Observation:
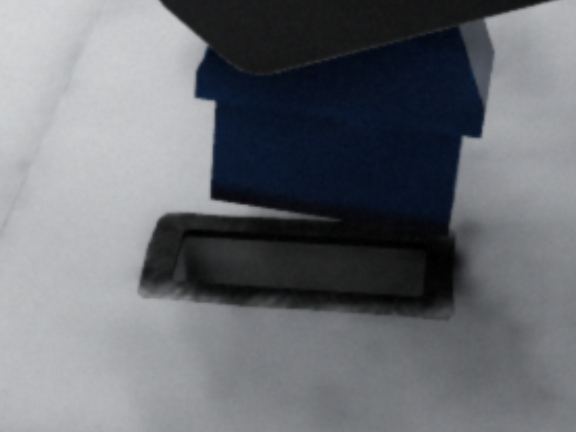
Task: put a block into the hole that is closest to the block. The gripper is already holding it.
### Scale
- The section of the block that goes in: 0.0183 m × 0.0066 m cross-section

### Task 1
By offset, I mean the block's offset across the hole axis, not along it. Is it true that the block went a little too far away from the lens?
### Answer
Yes
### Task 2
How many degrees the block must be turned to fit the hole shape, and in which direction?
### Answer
3° counterclockwise
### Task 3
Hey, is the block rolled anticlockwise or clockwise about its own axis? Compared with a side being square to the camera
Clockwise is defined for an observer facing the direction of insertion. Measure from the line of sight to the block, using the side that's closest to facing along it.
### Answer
clockwise
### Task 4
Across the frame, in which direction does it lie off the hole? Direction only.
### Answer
right
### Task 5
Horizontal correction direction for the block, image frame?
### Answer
left
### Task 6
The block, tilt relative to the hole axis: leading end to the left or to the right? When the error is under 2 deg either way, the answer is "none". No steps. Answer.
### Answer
left
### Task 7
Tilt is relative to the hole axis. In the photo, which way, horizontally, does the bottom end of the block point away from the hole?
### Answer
Left
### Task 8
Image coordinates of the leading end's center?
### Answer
[332, 195]
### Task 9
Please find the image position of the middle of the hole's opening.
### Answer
[298, 261]
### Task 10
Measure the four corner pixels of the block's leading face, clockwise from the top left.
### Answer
[225, 157], [455, 191], [447, 237], [209, 199]
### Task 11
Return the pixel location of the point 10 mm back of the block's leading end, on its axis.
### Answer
[343, 85]
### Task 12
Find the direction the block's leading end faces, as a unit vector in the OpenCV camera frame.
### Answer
[0.03, 0.86, 0.51]
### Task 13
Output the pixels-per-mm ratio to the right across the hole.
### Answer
12.9
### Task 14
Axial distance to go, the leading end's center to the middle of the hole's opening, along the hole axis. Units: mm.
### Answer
4.1 mm
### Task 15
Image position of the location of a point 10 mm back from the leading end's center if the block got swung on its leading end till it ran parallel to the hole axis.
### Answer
[331, 84]
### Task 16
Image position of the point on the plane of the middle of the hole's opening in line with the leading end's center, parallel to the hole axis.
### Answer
[333, 238]
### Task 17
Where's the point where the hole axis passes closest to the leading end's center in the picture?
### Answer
[297, 217]
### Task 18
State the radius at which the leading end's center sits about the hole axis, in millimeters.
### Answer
4.2 mm
